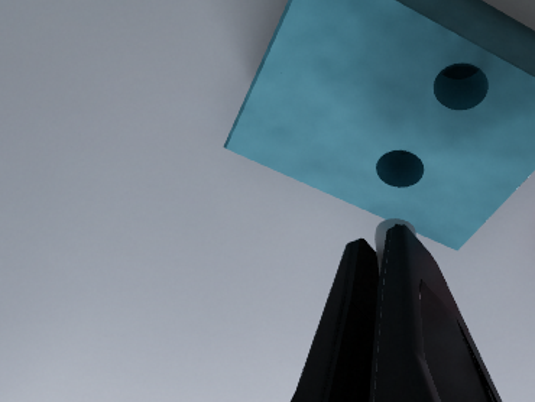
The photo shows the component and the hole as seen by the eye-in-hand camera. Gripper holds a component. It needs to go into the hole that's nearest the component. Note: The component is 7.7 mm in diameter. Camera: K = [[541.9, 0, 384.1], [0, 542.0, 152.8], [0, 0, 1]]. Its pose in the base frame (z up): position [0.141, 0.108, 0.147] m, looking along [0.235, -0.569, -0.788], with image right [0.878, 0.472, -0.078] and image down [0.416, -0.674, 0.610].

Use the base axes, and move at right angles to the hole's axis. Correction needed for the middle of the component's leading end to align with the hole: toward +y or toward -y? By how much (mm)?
+y, 4.3 mm
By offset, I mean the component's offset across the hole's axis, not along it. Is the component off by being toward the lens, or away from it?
Away from the lens, 4.9 mm.
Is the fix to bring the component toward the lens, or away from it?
Toward the lens, 4.9 mm.
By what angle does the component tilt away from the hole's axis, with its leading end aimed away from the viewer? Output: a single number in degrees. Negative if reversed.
-1
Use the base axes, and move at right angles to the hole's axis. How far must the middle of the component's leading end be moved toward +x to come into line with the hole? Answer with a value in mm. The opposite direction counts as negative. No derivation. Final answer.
-2.3
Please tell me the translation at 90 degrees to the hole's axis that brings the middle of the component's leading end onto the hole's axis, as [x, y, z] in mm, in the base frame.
[-2.3, 4.3, 0.0]
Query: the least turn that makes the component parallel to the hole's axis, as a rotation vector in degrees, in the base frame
[-1, -1, 0]
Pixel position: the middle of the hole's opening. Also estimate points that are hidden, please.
(399, 169)
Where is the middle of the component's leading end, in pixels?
(395, 232)
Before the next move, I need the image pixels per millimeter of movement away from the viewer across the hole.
3.8
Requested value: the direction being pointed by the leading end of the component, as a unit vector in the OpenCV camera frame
[0.07, -0.63, 0.77]
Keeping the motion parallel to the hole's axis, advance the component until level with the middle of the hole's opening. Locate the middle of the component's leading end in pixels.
(399, 187)
